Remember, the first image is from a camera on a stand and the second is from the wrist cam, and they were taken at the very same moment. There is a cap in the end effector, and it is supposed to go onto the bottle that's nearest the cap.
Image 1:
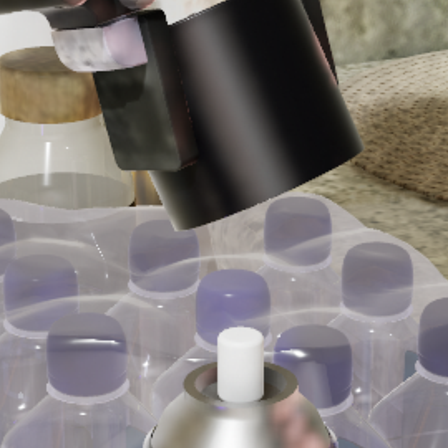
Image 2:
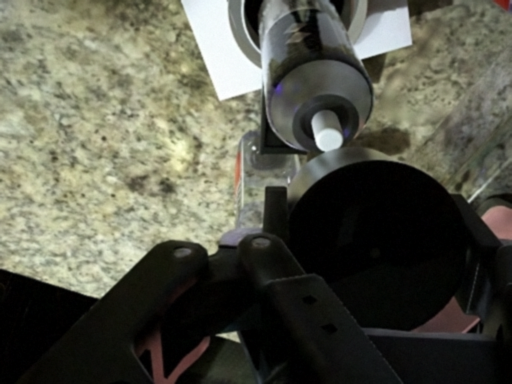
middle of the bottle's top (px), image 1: [240, 334]
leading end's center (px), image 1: [270, 188]
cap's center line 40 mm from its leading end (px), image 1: [203, 39]
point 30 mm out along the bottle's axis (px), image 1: [240, 226]
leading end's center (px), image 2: [351, 216]
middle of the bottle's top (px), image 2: [330, 141]
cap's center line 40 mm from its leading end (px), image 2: [370, 246]
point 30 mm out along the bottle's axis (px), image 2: [341, 182]
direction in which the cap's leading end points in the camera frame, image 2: [0.04, -0.17, 0.99]
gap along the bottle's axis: 40.9 mm
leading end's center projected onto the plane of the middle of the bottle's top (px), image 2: [334, 156]
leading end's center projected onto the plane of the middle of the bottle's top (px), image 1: [269, 338]
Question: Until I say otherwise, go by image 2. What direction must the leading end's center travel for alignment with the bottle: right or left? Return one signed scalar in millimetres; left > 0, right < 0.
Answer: 0.1
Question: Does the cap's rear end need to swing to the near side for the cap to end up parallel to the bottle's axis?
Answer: no
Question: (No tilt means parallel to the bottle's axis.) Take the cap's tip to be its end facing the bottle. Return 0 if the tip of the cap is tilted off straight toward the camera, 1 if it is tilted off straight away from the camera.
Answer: 1
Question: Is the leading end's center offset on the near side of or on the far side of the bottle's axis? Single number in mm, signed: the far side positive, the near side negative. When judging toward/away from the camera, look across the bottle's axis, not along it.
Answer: 7.9
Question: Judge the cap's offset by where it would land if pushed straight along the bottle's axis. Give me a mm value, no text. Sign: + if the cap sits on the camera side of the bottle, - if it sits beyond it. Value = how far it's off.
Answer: -7.9
